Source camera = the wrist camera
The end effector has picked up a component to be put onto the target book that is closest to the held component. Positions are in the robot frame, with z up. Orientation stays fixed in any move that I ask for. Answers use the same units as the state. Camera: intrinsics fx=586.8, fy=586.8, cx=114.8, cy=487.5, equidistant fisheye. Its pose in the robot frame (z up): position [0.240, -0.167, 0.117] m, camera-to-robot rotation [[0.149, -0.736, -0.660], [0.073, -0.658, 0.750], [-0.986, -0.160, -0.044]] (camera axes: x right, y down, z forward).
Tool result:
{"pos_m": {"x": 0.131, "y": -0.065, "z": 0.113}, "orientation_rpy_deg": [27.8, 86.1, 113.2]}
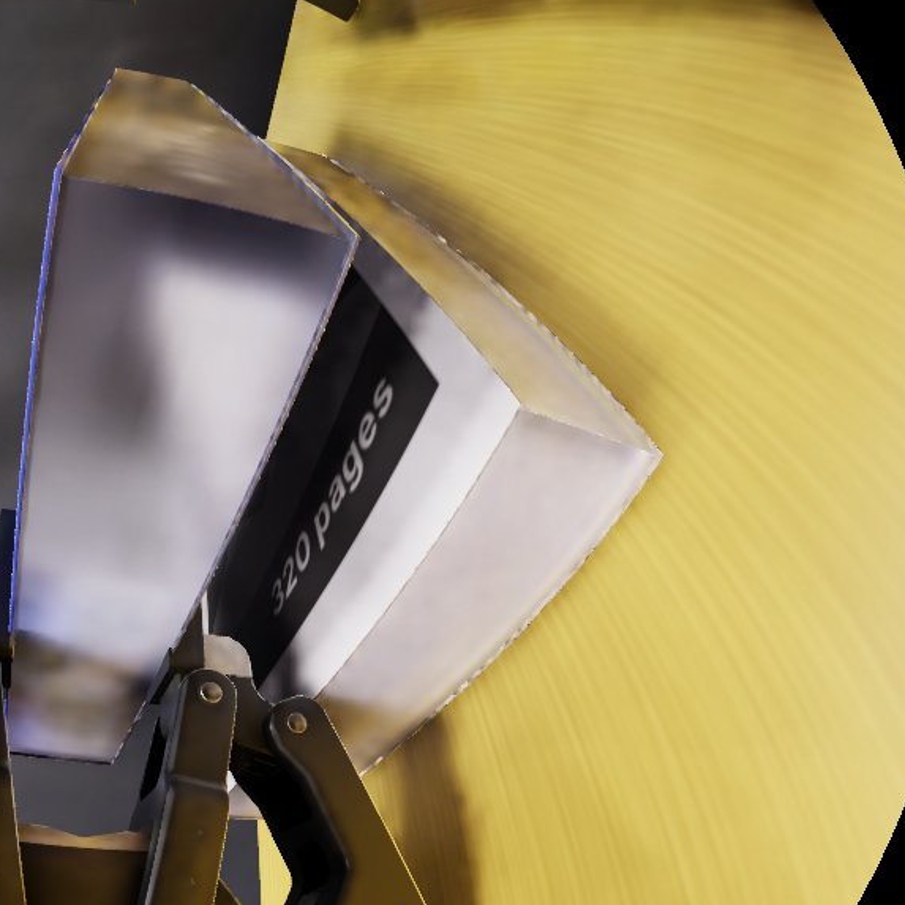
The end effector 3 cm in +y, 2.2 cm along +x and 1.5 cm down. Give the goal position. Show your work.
Now at {"x": 0.131, "y": -0.065, "z": 0.113}
Move by {"x": 0.022, "y": 0.030, "z": -0.015}
x: 0.131 + 0.022 = 0.153
y: -0.065 + 0.030 = -0.035
z: 0.113 - 0.015 = 0.098
Answer: {"x": 0.153, "y": -0.035, "z": 0.098}
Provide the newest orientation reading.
[27.8, 86.1, 113.2]
